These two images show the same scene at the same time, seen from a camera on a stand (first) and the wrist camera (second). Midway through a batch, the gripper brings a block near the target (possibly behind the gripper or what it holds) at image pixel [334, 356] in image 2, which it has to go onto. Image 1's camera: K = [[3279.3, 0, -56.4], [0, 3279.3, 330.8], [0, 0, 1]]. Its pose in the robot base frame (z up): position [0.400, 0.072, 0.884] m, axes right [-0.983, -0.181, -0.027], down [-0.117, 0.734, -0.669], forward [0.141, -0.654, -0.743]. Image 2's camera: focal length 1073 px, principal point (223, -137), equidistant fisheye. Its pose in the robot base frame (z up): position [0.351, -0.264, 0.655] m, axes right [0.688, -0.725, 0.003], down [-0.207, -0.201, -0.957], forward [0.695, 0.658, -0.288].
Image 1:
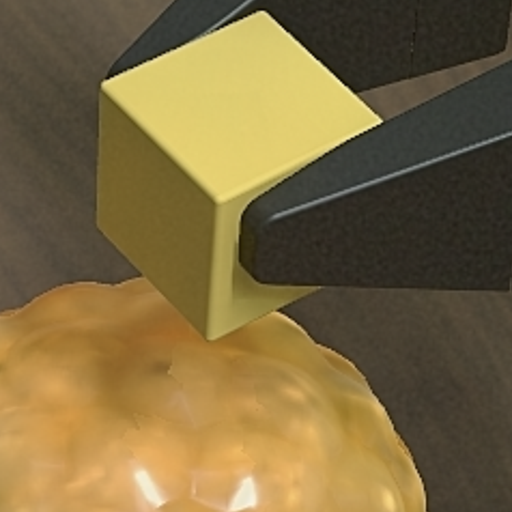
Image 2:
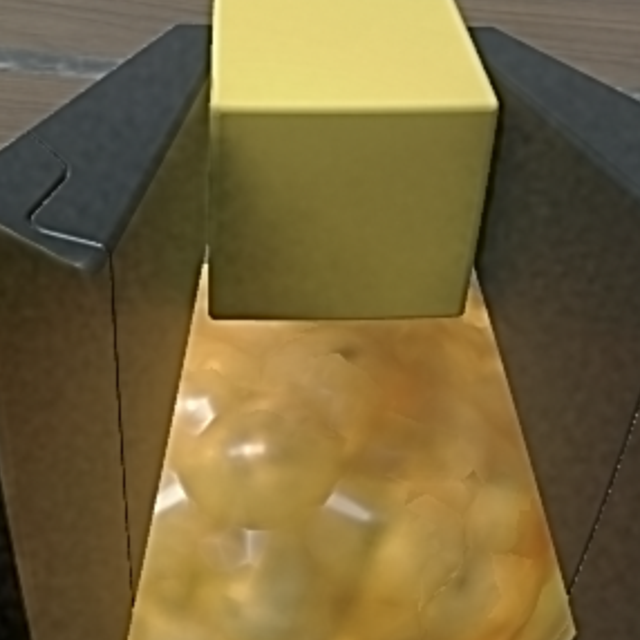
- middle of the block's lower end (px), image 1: (230, 246)
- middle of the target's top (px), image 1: (172, 373)
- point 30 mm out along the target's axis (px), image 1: (178, 212)
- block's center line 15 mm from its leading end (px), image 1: (237, 159)
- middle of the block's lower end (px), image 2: (328, 245)
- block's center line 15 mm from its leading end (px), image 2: (338, 124)
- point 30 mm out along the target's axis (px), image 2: (350, 149)
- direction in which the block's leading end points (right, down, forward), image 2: [-0.01, 0.95, 0.31]
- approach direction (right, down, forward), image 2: [0.00, 0.96, 0.29]
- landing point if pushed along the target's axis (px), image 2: (317, 393)
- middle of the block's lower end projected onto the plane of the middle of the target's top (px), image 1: (224, 363)
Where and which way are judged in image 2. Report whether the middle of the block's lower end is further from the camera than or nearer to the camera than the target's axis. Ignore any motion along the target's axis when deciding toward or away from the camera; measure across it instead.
nearer
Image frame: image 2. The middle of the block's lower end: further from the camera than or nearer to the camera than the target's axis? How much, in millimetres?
6.7 mm nearer
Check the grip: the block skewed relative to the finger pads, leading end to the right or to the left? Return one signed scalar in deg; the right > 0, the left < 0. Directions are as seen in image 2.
0
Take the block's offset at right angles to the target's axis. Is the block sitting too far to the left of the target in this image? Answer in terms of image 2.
Yes
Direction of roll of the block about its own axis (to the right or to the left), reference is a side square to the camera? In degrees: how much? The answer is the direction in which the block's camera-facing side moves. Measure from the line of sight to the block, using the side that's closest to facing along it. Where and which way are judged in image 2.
7 degrees right
